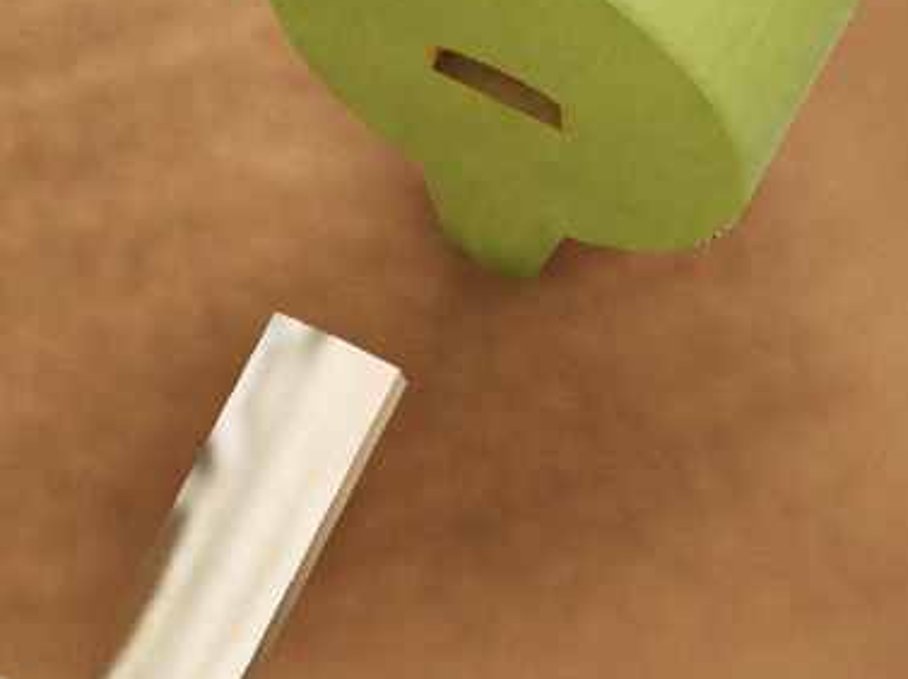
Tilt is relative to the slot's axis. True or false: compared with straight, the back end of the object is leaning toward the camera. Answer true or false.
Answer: false
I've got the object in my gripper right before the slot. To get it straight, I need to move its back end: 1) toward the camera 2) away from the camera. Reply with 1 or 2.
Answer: 1
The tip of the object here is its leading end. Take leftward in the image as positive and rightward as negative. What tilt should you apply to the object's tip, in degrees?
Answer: -4°
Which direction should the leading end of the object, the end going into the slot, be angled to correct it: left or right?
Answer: right
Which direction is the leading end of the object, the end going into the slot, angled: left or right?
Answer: left
